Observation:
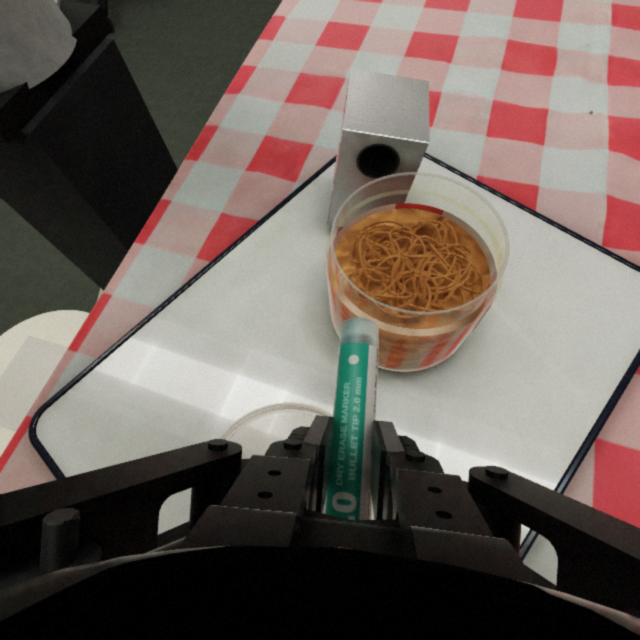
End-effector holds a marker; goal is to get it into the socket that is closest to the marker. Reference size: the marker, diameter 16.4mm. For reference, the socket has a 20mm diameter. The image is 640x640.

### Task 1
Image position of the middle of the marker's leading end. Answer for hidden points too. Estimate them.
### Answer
(360, 323)
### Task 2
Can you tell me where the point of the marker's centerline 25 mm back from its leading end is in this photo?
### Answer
(356, 380)
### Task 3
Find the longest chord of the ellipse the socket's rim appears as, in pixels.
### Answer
39 px
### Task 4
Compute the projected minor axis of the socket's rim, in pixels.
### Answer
31 px
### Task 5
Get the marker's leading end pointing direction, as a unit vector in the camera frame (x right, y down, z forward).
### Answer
[0.11, -0.90, 0.41]
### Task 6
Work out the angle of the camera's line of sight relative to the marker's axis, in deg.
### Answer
65°
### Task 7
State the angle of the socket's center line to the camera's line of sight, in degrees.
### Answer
42°
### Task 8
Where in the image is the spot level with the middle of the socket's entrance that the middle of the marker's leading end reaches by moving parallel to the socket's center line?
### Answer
(372, 168)
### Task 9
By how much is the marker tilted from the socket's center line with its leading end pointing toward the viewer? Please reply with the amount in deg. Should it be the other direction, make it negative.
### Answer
1
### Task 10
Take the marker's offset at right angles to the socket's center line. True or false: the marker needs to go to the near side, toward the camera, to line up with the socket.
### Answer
True
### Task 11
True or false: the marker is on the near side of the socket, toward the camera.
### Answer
False
